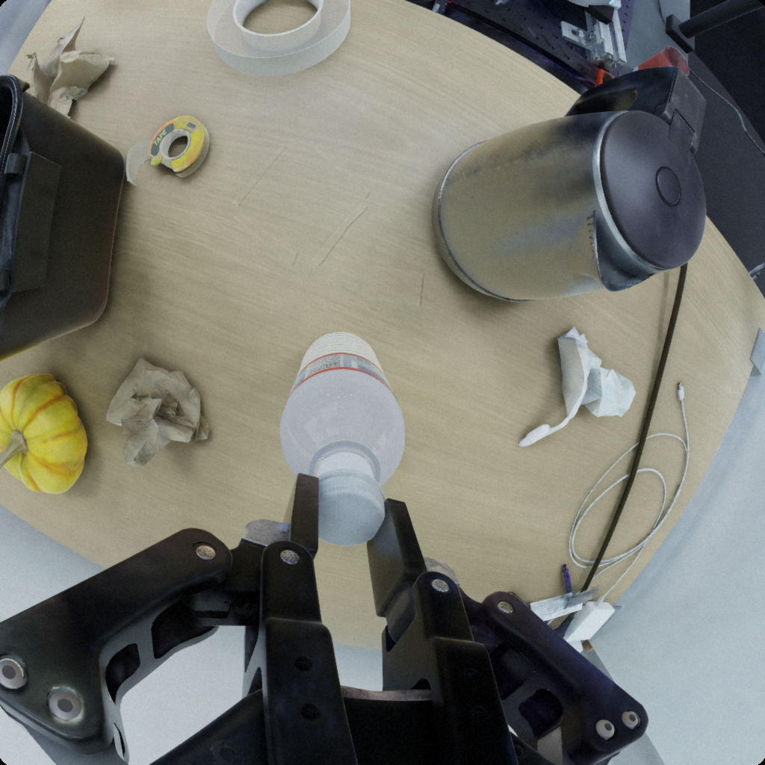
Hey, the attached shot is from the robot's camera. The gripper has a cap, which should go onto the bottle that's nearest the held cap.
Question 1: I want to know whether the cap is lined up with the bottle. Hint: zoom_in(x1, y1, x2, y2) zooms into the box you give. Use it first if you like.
zoom_in(280, 420, 410, 550)
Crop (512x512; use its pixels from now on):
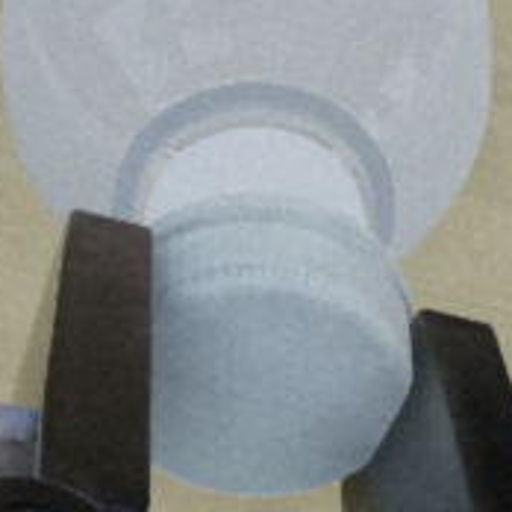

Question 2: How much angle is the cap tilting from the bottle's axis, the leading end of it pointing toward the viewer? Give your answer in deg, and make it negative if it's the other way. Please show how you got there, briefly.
If it were straight, the cap would be seen about 35° from end-on
It's seen about 41° from end-on
Its tail end leans 41 - 35 = 6° away from the viewer, so its leading end points toward the viewer
So: 6

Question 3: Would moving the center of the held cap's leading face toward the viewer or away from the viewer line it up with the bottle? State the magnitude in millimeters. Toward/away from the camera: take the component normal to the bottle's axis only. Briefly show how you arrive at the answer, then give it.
Leading end at (257, 313), bottle at (257, 271)
Gap along the axis ≈ 7.5 mm
Pushed straight on, it lands at (254, 270)
Its miss has a component of 1.4 px toward the viewer
Scale that way ≈ 8.65 px/mm
Offset = 1.4 / 8.65 = 0.2 mm
So: Away, 0.2 mm

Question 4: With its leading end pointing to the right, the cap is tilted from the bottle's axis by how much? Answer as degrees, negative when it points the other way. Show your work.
Leading end at (257, 313)
10 mm back along its center line: (256, 388)
If it were straight, that would be at (260, 378)
The difference has a component of 4.8 px to the left
At about 11.65 px/mm, that's 4.8 / 11.65 = 0.4 mm
Its tail end leans asin(0.4 / 10) = 2° that way, so its leading end points to the right
So: 2
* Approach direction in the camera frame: [-0.12, -0.28, 0.95]
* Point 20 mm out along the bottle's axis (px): (265, 397)
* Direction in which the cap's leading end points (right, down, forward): [-0.08, -0.39, 0.92]
